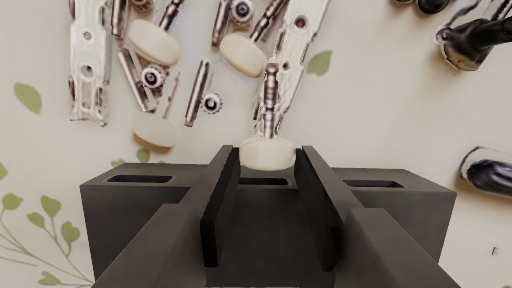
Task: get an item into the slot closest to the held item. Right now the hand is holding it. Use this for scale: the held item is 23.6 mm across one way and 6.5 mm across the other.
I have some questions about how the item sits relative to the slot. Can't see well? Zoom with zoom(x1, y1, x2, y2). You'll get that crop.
zoom(160, 40, 360, 240)
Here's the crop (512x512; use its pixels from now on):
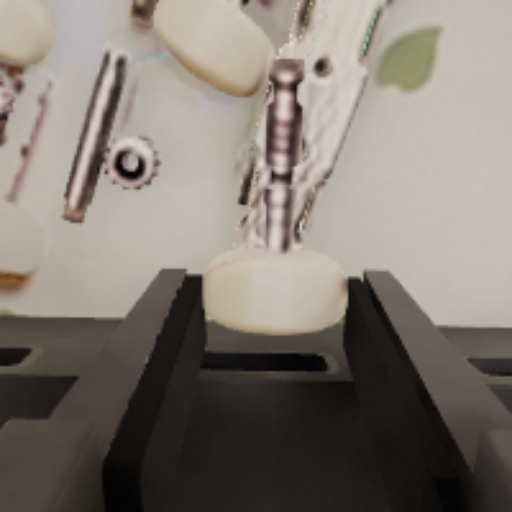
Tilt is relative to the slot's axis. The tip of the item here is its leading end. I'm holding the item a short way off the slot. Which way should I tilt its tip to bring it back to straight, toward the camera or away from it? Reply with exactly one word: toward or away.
toward
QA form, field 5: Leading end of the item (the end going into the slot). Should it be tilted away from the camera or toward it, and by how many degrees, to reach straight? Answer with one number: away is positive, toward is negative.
-7°
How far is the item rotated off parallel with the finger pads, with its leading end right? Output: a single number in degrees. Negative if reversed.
-1
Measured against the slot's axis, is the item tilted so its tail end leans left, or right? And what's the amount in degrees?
0 degrees
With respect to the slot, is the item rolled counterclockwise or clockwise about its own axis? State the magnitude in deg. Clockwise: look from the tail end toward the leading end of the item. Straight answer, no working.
Clockwise, 3 degrees
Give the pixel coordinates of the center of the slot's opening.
(253, 361)
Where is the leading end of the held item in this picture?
(272, 329)
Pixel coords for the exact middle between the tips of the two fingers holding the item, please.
(274, 309)
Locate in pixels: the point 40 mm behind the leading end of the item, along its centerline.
(283, 71)
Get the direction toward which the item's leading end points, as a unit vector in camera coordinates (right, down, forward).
[-0.02, 0.95, 0.32]
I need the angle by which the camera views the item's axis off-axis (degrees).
64 degrees
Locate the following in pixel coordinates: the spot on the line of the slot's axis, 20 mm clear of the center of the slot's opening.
(258, 245)
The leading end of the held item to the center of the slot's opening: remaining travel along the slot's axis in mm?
6 mm
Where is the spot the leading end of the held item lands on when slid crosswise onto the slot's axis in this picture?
(255, 327)
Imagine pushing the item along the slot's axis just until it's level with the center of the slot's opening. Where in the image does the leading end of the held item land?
(271, 363)
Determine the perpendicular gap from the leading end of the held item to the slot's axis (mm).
3 mm
